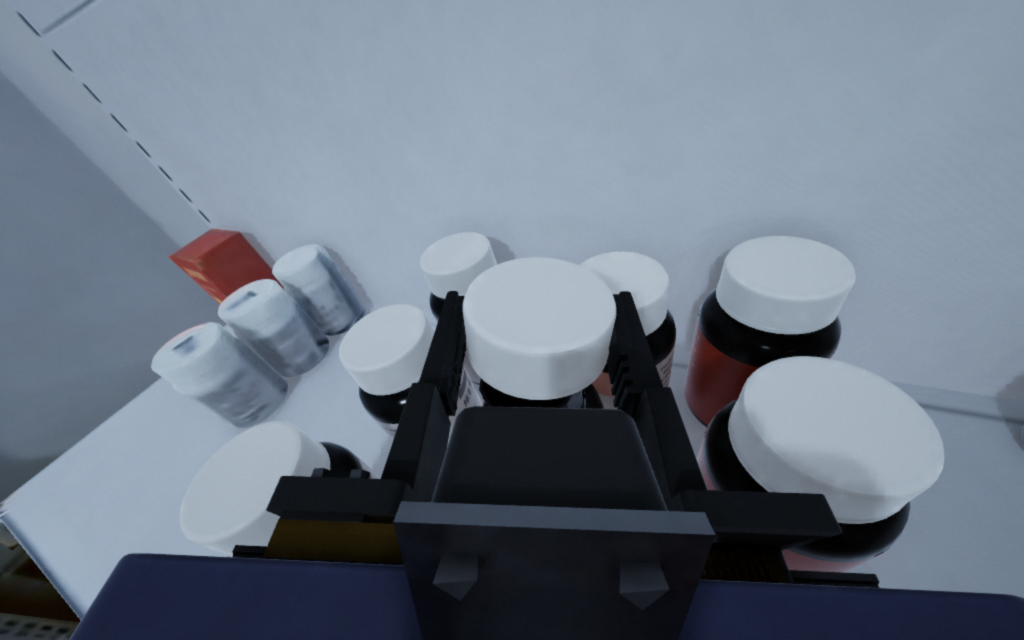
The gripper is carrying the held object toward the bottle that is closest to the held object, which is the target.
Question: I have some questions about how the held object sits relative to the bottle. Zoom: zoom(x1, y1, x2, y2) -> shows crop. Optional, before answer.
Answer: zoom(430, 240, 710, 520)
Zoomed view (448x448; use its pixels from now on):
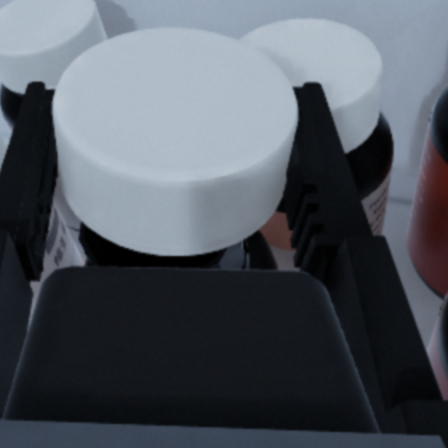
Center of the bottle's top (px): x=157, y=216
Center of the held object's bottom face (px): x=171, y=161
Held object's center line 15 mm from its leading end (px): x=173, y=108
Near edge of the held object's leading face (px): x=199, y=254
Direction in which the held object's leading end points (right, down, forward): [0.02, 0.74, 0.67]
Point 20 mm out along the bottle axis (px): x=141, y=164
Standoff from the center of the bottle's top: 26.5 mm
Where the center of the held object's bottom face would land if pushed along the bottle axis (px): x=188, y=233
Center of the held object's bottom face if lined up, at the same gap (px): x=135, y=145
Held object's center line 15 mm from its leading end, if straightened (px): x=158, y=110
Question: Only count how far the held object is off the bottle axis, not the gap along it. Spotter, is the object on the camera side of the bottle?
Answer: Yes
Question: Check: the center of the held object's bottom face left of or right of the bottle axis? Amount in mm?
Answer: Right, 6.5 mm
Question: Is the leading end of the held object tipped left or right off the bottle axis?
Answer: Left
